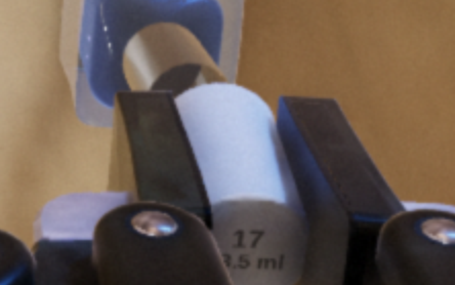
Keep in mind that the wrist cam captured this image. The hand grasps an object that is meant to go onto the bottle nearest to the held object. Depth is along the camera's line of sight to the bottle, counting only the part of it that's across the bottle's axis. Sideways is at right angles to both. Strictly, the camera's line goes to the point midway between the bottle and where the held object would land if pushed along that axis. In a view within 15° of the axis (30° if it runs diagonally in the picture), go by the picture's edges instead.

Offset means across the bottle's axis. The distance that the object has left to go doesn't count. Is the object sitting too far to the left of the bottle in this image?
No
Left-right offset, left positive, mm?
-0.9 mm
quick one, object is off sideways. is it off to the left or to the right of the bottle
to the right
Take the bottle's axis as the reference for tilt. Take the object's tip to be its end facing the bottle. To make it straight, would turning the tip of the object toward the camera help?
No
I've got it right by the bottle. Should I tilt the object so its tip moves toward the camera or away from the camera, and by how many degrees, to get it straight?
Tip away from the camera, 9°
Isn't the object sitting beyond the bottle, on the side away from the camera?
Yes
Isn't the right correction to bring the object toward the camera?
Yes
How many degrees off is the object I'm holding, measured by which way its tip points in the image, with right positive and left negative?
9°
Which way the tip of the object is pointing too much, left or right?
It points too much to the right.
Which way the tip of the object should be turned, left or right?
It should be turned to the left.
